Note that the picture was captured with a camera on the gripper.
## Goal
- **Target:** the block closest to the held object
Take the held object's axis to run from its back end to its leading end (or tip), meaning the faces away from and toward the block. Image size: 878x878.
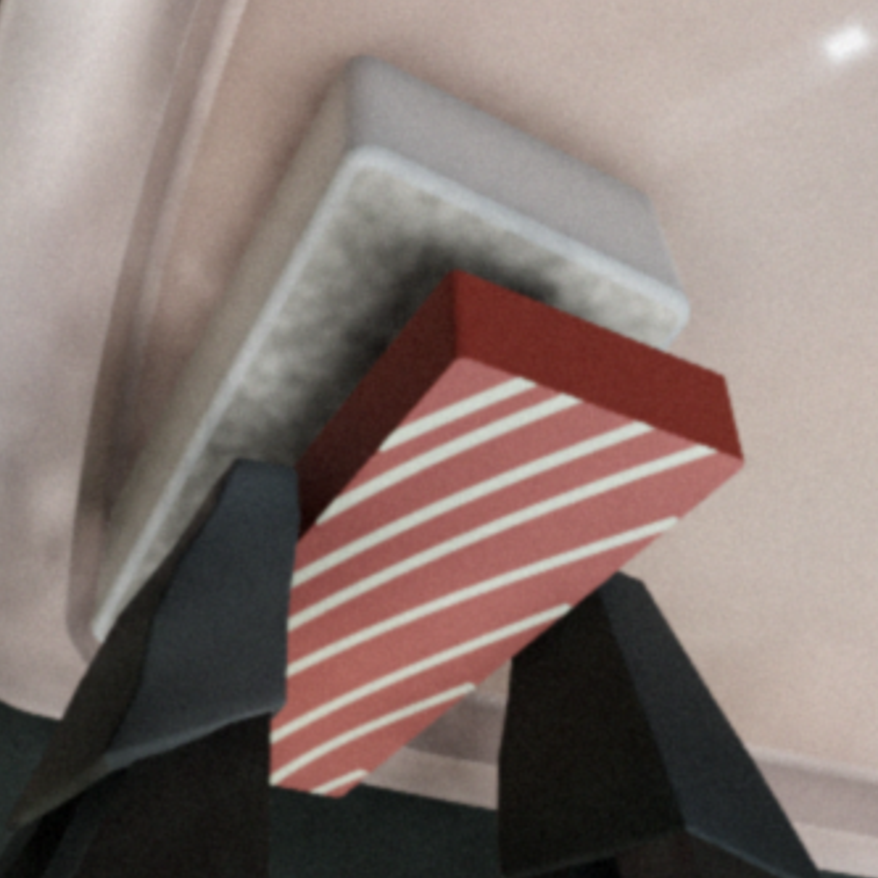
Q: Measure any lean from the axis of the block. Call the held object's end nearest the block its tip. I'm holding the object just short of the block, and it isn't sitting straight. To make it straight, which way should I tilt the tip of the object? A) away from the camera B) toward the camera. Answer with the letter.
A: A

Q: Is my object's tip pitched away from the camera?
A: No.

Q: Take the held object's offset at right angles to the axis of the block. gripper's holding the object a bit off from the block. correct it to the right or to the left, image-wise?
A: to the left

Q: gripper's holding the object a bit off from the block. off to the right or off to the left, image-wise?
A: to the right

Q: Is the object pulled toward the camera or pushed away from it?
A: pulled

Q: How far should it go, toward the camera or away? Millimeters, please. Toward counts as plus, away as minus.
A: -3 mm

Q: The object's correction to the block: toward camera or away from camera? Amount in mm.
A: Away from camera, 3 mm.
